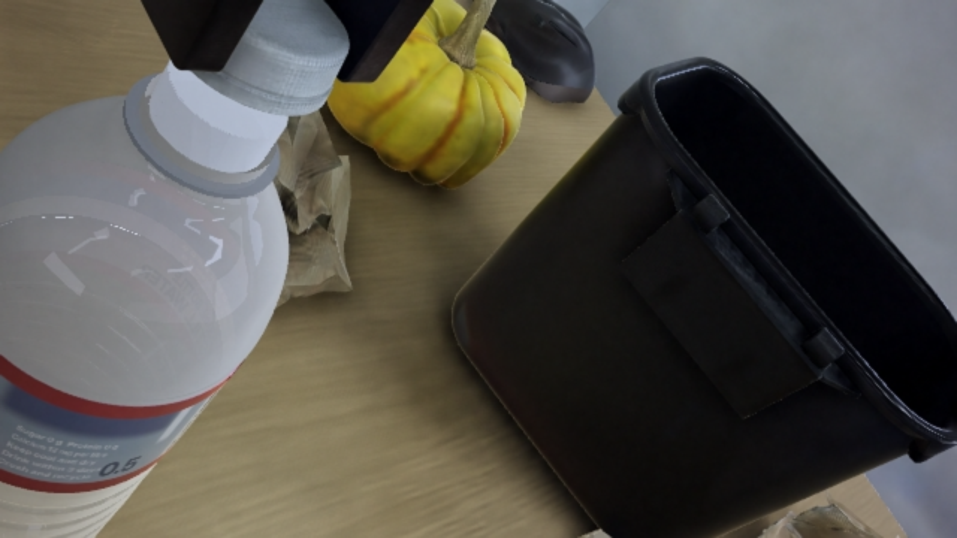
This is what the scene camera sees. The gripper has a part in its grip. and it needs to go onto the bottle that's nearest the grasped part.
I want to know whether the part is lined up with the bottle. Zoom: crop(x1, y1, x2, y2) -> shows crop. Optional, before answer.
crop(130, 0, 360, 230)
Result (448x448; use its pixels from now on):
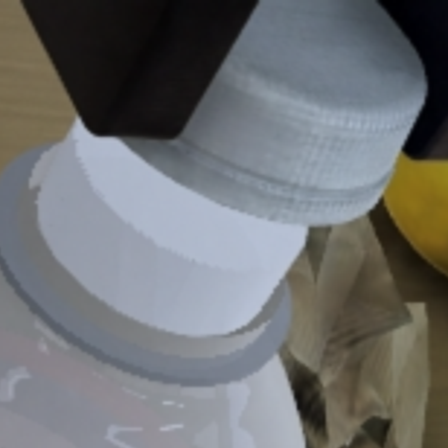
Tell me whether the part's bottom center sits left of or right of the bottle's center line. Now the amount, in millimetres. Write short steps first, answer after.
Bottom at (235,119), bottle at (196,176)
Gap along the axis ≈ 7.5 mm
Pushed straight on, it lands at (199,177)
Its miss has a component of 3.0 px right
Scale that way ≈ 11.73 px/mm
Offset = 3.0 / 11.73 = 0.3 mm
Answer: Right, 0.3 mm
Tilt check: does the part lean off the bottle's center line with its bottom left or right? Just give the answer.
Right
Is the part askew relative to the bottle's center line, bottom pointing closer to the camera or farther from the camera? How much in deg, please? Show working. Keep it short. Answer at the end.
If it were straight, the part would be seen about 56° from end-on
It's seen about 60° from end-on
Its back end leans 60 - 56 = 4° farther from the camera, so its bottom points closer to the camera
Answer: Closer, 4 degrees
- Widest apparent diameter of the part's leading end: 339 px
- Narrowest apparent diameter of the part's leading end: 159 px
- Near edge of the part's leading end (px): (189,192)
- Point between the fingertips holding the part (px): (253,68)
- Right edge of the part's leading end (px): (380,197)
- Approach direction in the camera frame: [-0.58, 0.57, 0.58]
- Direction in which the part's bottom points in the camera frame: [-0.52, 0.66, 0.55]
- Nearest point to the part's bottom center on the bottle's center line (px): (231,118)
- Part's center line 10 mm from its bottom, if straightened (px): (285,35)
